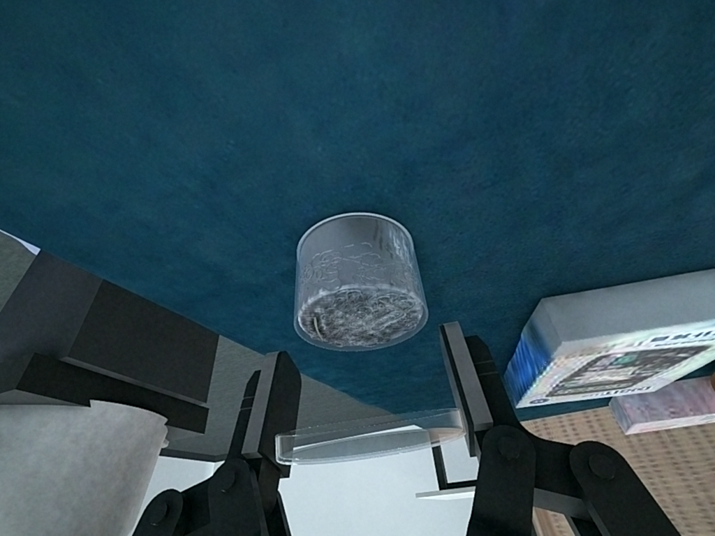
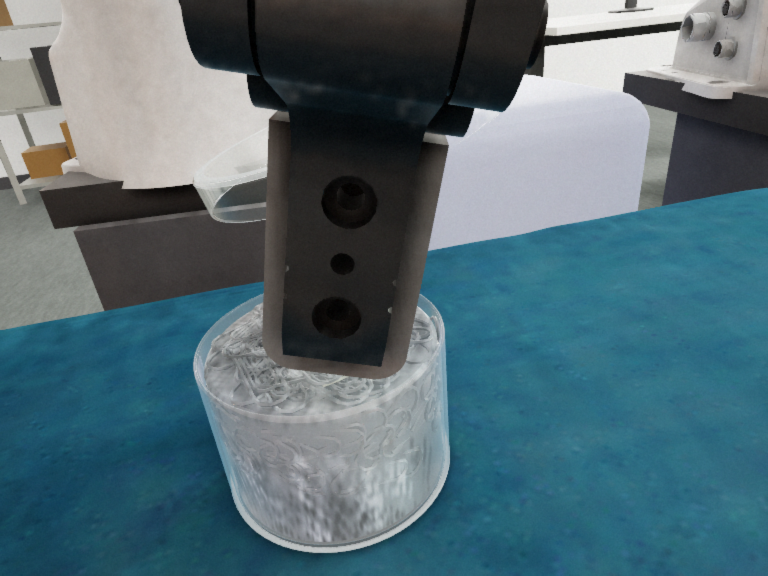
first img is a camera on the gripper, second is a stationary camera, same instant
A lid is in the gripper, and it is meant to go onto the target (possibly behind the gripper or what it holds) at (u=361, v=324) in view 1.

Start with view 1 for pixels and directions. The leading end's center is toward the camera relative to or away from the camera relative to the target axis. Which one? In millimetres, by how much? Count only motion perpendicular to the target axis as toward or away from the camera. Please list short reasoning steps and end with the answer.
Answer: View 1: leading end at [368, 421], target at [361, 324]
View 2: leading end at [355, 148], target at [320, 331]
Let g be the gap along the axis, d the offset away from view 1's camera, and s the offset to the right in view 1
s ≈ -0.4 mm
In view 1 it looks 31.1 mm out along the axis: 0.89 g + 0.46 d = 31.1
In view 2 it looks 12.4 mm across the axis (right is positive): -0.92 d - 0.39 s = 12.4
Solving: g = 41.8 mm, d = -13.3 mm
So: 13.3 mm toward
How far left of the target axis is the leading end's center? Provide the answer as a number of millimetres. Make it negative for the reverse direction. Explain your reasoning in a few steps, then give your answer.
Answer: Leading end at [368, 421], target at [361, 324]
Gap along the axis ≈ 42.0 mm
Pushed straight on, it lands at [359, 309]
Its miss has a component of 1.0 px left
Scale that way ≈ 2.4 px/mm
Offset = 1.0 / 2.4 = 0.4 mm
So: 0.4
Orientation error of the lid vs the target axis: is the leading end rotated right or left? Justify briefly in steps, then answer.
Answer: Leading end at [368, 421]
10 mm back along its center line: [373, 455]
If it were straight, that would be at [371, 455]
The difference has a component of 1.6 px right
At about 3.2 px/mm, that's 1.6 / 3.2 = 0.5 mm
Its rear end leans asin(0.5 / 10) = 3° that way, so its leading end points left
So: Left
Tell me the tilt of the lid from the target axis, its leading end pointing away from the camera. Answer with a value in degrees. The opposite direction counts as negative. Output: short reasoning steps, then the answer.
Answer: If it were straight, the lid would be seen about 77° from end-on
It's seen about 92° from end-on
Its rear end leans 92 - 77 = 15° away from the camera, so its leading end points toward the camera
So: -15
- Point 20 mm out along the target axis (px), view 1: [365, 369]
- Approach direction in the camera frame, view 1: [-0.07, -0.80, 0.60]
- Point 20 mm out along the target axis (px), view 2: [306, 253]
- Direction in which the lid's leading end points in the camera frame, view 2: [0.35, 0.83, 0.44]
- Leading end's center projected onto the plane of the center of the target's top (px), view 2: [375, 332]
